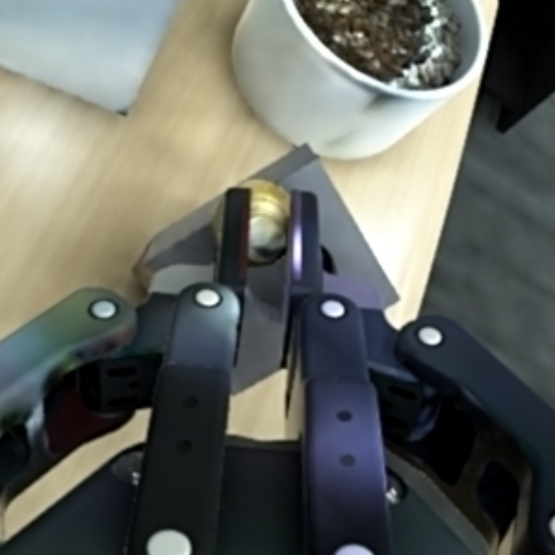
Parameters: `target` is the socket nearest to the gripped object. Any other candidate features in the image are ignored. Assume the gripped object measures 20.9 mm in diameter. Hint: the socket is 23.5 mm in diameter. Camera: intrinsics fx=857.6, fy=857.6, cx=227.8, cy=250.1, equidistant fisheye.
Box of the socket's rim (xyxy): [243, 233, 337, 323]
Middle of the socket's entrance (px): [290, 279]
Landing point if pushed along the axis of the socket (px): [255, 221]
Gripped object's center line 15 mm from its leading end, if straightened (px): [257, 237]
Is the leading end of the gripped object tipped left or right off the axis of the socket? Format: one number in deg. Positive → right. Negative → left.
-1
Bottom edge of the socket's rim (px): [289, 324]
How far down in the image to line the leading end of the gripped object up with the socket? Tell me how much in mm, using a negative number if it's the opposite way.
+15
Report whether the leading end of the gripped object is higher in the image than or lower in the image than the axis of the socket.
Higher
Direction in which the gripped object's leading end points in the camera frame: [-0.01, -0.14, 0.99]
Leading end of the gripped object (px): [255, 223]
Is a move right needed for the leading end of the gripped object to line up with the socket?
Yes
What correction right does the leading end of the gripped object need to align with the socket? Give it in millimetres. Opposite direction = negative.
+9
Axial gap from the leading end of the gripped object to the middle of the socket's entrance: 2 mm
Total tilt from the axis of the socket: 6°
